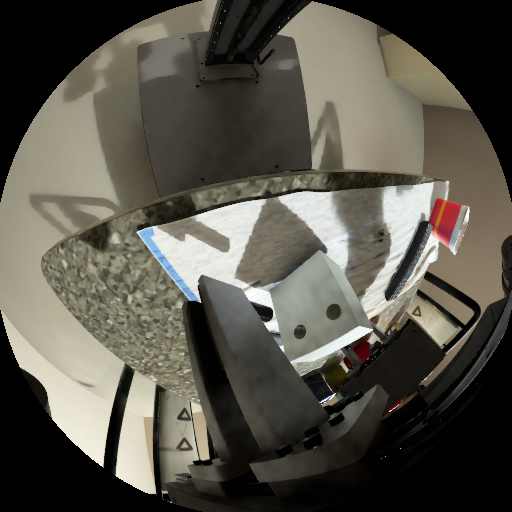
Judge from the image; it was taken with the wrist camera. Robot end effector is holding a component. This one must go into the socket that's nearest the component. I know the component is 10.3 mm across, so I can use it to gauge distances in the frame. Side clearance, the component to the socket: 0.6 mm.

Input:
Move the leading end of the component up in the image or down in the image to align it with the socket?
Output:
Down
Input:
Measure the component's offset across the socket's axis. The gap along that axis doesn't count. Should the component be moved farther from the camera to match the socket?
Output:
No
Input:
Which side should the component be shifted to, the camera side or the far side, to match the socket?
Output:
The camera side, 4.4 mm.
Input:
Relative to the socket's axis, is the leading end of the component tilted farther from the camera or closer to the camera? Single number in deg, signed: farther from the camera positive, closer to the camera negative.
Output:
0
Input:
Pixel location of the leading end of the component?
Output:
(268, 314)
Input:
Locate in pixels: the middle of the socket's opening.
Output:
(299, 332)
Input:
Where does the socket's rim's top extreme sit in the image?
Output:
(301, 324)
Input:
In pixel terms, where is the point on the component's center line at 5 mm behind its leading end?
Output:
(262, 313)
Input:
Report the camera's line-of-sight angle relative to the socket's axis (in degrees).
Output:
37 degrees
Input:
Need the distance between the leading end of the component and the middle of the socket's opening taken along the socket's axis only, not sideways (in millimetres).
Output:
31.3 mm
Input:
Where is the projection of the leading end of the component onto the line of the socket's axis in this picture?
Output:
(270, 326)
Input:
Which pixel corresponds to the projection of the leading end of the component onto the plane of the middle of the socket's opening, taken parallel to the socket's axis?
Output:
(297, 321)
